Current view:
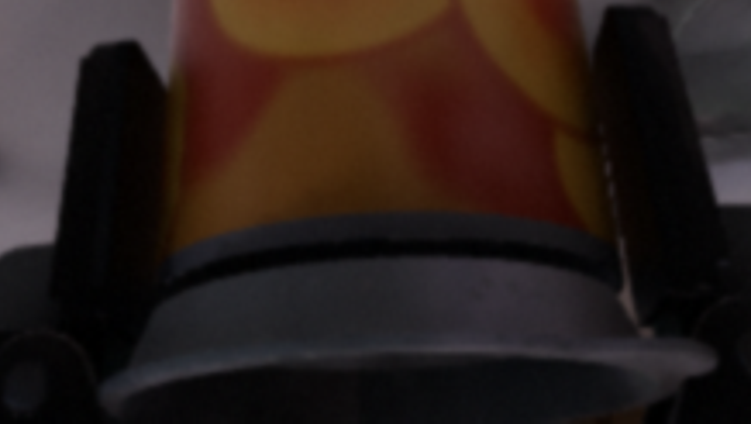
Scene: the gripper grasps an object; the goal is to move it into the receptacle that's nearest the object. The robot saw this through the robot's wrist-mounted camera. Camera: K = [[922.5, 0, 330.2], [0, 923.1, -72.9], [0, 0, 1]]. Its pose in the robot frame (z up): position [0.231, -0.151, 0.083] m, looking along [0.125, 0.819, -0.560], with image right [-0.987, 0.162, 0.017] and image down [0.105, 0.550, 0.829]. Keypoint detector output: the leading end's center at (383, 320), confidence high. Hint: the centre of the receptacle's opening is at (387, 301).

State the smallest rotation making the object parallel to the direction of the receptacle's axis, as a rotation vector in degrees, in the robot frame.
[-1, 1, 0]
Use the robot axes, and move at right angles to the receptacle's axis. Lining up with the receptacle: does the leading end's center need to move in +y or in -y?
+y
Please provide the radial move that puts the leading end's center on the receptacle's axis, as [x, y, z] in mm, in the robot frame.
[0.6, 12.0, 0.0]
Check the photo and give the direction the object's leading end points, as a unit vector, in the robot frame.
[0.01, 0.01, -1.00]
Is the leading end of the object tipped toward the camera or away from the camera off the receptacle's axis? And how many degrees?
Away, 1°
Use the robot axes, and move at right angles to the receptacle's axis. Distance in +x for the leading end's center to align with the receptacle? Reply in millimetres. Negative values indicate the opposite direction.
+0.6
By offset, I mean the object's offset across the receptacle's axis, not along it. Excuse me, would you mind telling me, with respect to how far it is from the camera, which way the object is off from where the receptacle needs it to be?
Too near the camera
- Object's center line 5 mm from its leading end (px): (386, 364)
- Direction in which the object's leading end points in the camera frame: [-0.03, -0.82, 0.57]
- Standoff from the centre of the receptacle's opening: 4.6 mm
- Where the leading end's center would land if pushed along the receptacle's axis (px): (381, 280)
